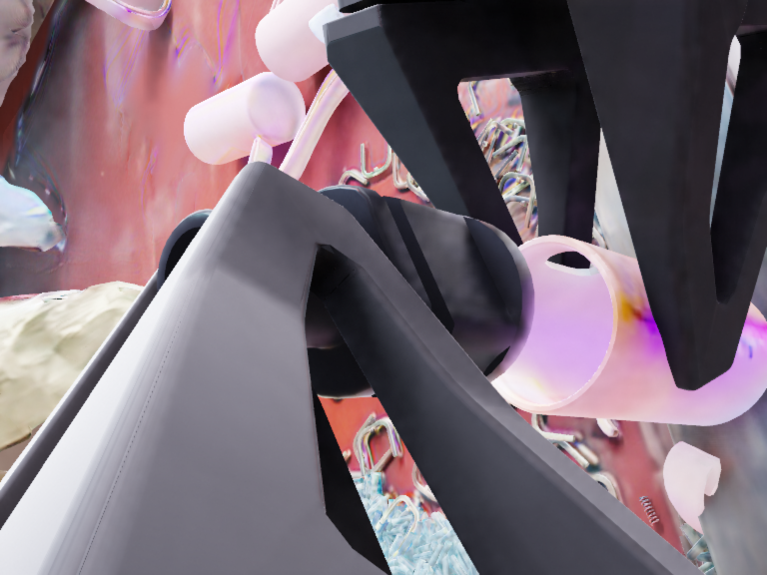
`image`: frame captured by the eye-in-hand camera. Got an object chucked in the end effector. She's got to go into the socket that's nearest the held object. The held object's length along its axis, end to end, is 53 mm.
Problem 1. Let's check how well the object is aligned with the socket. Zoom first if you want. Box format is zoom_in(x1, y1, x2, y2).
zoom_in(360, 160, 720, 520)
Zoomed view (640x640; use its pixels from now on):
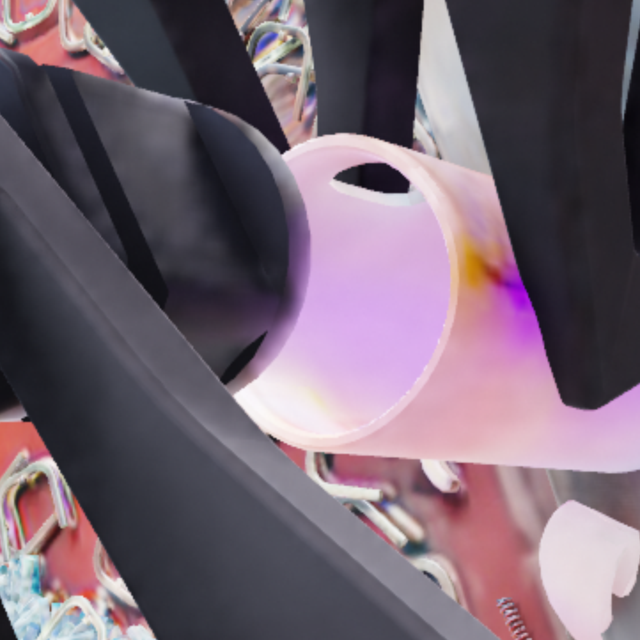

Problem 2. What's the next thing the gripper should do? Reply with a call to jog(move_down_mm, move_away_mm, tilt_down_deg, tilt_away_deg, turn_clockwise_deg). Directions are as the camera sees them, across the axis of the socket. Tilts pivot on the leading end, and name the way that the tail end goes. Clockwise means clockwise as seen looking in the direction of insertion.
jog(0.5, -1.6, -3, 13, 0)
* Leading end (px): (176, 256)
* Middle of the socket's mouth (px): (321, 289)
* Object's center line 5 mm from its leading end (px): (146, 253)
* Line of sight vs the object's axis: 32°
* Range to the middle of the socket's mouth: 13.7 cm
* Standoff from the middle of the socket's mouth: 19.1 mm
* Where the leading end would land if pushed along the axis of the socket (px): (309, 282)
